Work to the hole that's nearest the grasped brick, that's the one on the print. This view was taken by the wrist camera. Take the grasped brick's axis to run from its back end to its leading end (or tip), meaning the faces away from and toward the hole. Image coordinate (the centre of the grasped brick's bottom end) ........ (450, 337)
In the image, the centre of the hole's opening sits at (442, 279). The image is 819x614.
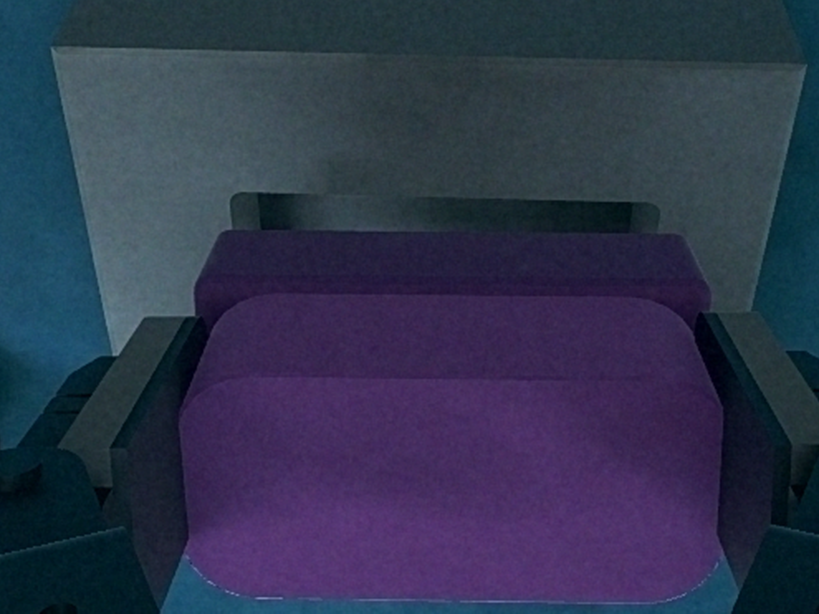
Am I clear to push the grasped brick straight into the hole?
Not yet. Swing the grasped brick's back end 19.0° further from the camera, pivoting on its leading end. Move the grasped brick 1 mm to the left and 14 mm further from the camera. Then guide it straight in.
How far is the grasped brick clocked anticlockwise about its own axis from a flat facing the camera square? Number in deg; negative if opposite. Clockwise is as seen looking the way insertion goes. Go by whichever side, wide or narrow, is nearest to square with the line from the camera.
-1.1
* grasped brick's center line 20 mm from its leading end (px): (451, 409)
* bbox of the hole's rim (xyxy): [228, 191, 662, 359]
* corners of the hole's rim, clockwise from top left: (228, 191), (662, 202), (637, 359), (245, 348)
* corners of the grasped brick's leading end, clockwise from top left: (214, 228), (689, 233), (674, 441), (225, 435)
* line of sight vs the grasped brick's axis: 26.5°
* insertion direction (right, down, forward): [0.03, -0.59, 0.80]
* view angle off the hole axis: 42.9°
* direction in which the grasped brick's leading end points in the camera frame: [0.02, -0.30, 0.95]
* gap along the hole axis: 27 mm
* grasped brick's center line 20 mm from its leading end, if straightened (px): (448, 450)
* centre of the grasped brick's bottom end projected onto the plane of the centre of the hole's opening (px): (452, 215)
